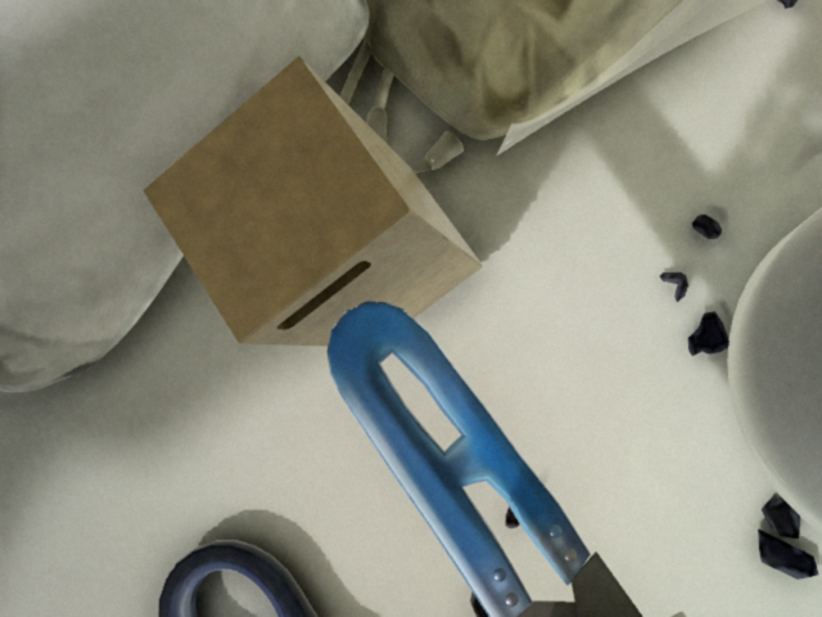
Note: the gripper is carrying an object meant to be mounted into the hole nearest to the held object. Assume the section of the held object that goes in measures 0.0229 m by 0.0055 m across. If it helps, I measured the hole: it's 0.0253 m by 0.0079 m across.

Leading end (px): (348, 310)
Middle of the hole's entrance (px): (324, 296)
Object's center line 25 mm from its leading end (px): (416, 407)
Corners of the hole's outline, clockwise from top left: (273, 328), (362, 259), (373, 264), (288, 330)
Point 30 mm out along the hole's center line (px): (399, 408)
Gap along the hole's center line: 7.4 mm
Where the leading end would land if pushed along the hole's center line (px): (329, 283)
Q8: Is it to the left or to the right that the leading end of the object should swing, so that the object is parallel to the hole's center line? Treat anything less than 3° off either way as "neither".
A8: neither
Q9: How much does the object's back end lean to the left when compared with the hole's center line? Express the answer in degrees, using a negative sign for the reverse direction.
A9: -1
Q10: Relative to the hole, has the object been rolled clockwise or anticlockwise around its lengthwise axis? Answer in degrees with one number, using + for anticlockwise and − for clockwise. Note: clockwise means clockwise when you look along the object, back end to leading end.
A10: -17
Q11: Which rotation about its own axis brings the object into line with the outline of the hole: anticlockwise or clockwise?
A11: Anticlockwise
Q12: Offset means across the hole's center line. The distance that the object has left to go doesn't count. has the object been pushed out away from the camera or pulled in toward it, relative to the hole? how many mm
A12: pulled in toward the camera, 6.0 mm
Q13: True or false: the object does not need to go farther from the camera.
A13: False
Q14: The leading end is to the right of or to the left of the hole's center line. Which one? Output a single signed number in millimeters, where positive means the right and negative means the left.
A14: 2.5
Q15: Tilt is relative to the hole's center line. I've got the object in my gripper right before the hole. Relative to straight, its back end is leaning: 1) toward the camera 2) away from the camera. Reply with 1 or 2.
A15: 2
